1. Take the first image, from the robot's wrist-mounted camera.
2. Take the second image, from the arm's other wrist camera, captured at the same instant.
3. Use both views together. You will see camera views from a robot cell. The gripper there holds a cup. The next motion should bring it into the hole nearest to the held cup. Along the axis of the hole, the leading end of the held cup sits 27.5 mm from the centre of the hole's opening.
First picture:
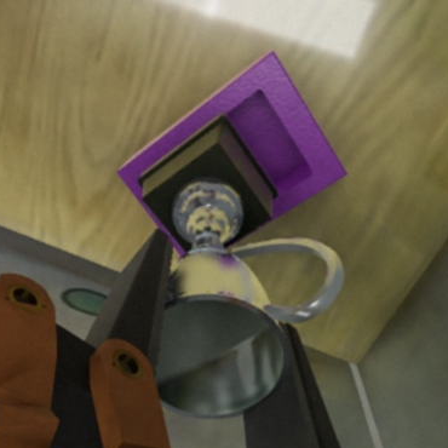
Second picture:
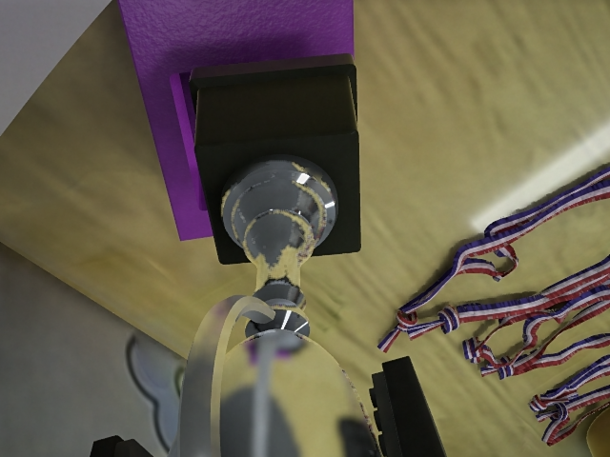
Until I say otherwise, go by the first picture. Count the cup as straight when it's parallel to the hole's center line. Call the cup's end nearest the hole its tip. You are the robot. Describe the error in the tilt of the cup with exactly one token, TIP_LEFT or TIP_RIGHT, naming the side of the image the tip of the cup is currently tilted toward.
TIP_LEFT
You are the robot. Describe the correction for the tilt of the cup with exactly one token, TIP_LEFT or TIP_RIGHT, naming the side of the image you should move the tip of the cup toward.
TIP_RIGHT
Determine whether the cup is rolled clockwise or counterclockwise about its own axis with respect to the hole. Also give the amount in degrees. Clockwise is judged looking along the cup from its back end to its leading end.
0°
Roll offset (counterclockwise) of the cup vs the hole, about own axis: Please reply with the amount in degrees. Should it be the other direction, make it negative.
0
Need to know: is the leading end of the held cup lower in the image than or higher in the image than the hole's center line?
Lower
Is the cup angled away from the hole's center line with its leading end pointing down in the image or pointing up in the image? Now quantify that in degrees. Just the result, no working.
Up, 4°
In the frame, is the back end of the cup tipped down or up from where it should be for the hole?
down
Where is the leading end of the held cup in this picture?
(207, 182)
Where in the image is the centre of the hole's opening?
(241, 164)
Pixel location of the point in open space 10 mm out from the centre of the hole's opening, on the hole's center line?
(240, 168)
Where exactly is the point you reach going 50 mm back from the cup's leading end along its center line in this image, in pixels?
(205, 223)
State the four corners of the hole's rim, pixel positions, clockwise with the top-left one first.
(170, 155), (260, 87), (314, 173), (224, 230)
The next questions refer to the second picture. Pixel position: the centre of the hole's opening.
(257, 139)
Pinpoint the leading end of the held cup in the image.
(280, 138)
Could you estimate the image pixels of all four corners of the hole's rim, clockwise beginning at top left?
(168, 74), (324, 54), (331, 192), (199, 211)
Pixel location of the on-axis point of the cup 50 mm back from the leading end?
(285, 239)
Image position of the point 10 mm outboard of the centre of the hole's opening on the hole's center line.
(259, 152)
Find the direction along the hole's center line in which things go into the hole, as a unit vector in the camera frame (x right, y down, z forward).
[-0.15, -0.61, 0.78]
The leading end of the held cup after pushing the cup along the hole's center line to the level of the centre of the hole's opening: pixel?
(271, 99)
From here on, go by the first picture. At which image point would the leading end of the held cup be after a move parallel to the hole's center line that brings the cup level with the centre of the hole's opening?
(211, 169)
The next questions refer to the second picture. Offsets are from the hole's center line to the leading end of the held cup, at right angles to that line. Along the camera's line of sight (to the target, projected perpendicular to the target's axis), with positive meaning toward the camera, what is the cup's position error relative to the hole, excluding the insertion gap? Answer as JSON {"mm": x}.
{"mm": 14.2}
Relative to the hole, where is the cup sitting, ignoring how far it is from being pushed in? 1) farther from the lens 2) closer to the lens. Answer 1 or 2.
2
